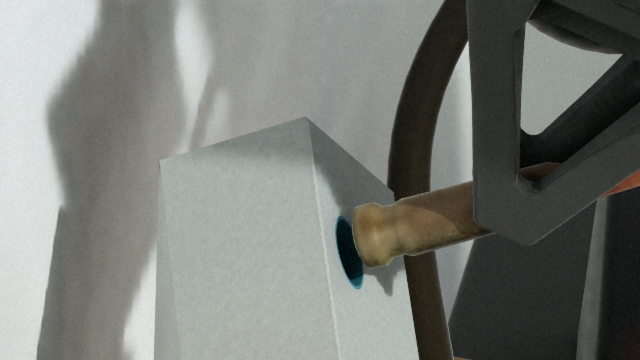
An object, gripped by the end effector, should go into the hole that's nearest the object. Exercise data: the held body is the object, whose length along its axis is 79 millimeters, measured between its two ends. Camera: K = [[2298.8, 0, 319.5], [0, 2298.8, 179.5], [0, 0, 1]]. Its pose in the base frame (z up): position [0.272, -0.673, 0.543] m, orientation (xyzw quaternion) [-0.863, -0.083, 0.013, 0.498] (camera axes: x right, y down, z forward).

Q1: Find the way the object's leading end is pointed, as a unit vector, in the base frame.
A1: [-0.90, 0.01, -0.43]

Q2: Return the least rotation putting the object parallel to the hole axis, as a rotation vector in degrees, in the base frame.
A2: [0, -1, 0]

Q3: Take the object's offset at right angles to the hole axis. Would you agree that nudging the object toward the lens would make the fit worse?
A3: Yes

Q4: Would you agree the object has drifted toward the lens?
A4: Yes

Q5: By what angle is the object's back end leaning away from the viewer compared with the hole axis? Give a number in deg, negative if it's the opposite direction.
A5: 0
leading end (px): (359, 238)
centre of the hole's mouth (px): (349, 252)
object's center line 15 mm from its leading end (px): (419, 223)
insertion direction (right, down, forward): [-0.91, 0.27, 0.32]
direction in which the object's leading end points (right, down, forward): [-0.91, 0.25, 0.32]
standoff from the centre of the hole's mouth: 3.9 mm
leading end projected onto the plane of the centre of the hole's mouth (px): (344, 243)
